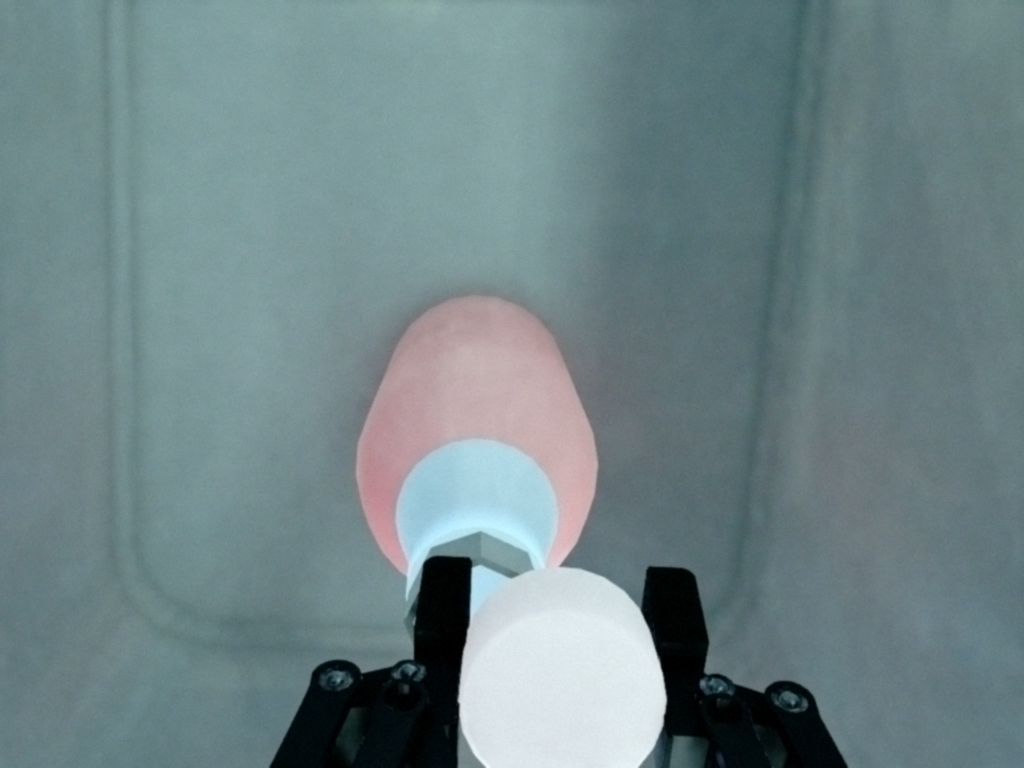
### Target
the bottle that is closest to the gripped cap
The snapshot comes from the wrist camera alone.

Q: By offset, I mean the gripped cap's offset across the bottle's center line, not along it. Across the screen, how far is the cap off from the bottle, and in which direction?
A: 12.9 mm to the right
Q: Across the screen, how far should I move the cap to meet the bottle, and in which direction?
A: 12.9 mm to the left
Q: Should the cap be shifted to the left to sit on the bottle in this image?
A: Yes
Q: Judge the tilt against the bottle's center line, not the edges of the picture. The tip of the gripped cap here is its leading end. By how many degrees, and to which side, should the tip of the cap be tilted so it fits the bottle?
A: 2° to the left
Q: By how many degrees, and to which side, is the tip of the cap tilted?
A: 2° to the right
